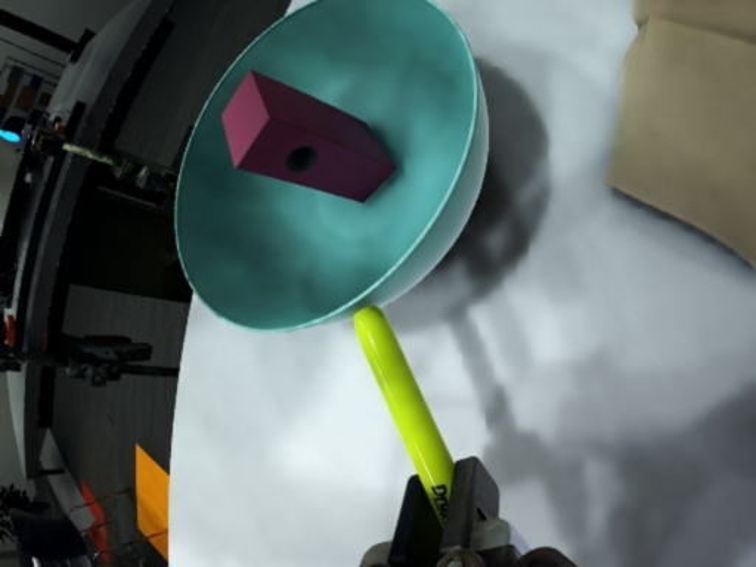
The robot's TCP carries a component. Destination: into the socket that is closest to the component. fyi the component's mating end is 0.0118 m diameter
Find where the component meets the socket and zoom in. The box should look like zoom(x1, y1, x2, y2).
zoom(120, 0, 560, 440)
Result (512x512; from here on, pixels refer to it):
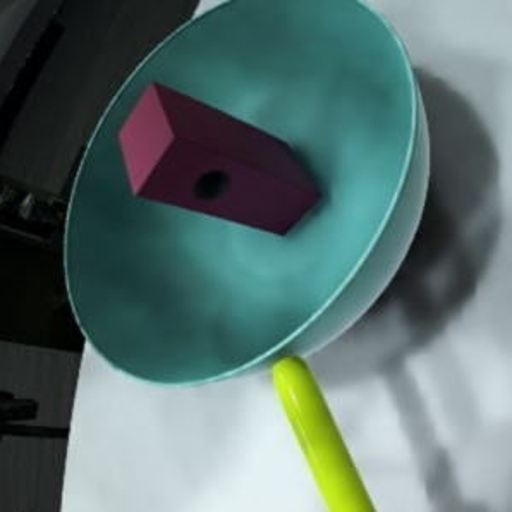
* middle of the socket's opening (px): (211, 185)
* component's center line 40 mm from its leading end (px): (343, 489)
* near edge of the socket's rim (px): (206, 173)
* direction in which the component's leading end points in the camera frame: [-0.40, -0.87, 0.27]

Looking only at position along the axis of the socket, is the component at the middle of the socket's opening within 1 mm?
no
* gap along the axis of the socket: 75.1 mm
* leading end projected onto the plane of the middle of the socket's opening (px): (207, 186)

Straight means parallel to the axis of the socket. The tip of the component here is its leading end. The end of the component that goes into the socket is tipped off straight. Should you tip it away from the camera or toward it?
away

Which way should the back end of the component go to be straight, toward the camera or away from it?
Toward the camera, by 7.7°.

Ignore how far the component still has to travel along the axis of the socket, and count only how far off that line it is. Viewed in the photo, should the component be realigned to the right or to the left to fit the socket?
Right
